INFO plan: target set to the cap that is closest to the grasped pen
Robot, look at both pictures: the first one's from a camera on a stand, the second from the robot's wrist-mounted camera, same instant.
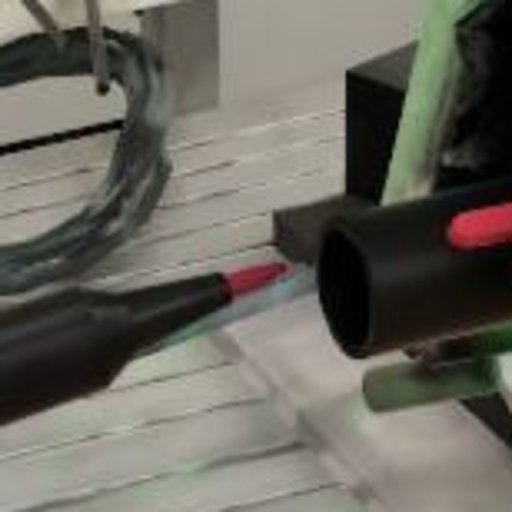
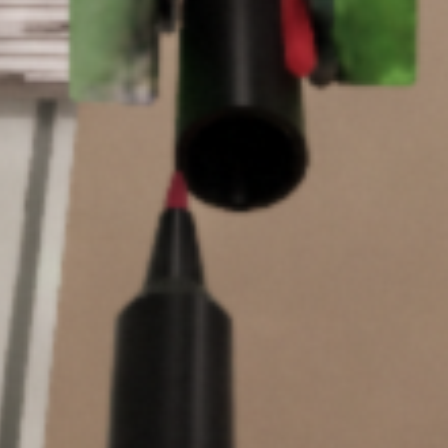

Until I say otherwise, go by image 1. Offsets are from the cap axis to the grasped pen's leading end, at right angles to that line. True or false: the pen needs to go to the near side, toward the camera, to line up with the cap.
True

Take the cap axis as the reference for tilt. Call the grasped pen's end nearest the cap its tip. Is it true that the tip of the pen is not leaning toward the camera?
No
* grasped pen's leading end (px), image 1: (288, 265)
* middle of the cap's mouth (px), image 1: (344, 289)
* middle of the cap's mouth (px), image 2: (241, 160)
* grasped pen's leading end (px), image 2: (177, 172)
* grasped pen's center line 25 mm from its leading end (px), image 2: (171, 429)
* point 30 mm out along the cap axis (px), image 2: (247, 435)
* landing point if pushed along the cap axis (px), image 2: (178, 155)
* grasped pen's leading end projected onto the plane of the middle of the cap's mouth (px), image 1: (316, 259)

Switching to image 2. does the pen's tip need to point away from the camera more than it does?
yes

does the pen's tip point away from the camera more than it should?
no
